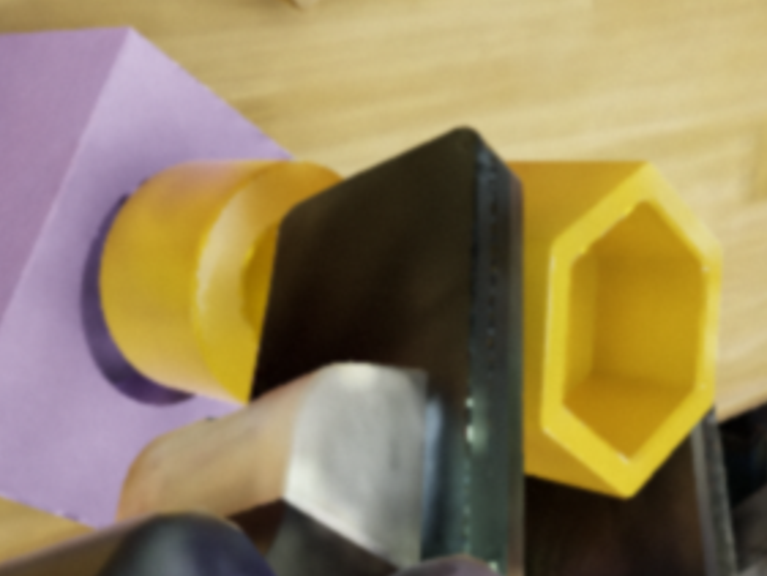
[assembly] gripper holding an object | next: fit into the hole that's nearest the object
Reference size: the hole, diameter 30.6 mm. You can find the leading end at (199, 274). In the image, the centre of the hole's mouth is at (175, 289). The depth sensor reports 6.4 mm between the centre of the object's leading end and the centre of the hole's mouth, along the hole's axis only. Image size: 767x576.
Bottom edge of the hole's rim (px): (158, 405)
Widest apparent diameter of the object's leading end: 230 px
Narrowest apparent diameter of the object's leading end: 190 px
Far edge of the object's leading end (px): (289, 287)
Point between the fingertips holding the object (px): (504, 288)
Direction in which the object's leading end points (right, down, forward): [-0.68, -0.06, 0.73]
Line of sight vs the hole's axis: 42.3°
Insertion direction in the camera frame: [-0.79, -0.08, 0.61]
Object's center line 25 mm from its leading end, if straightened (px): (352, 294)
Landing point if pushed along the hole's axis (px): (166, 270)
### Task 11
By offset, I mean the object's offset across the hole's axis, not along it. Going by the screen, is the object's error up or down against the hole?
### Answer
The error is up on the screen.
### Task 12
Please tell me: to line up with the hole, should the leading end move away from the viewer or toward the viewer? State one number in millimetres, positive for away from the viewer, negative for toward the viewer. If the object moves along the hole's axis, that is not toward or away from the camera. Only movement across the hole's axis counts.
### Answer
2.1
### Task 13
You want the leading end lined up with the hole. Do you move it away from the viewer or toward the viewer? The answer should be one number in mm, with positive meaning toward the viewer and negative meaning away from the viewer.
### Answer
-2.1
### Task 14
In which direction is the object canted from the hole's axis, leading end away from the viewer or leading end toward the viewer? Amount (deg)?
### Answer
9.3° away
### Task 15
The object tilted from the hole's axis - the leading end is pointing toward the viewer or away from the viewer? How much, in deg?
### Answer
9.3° away
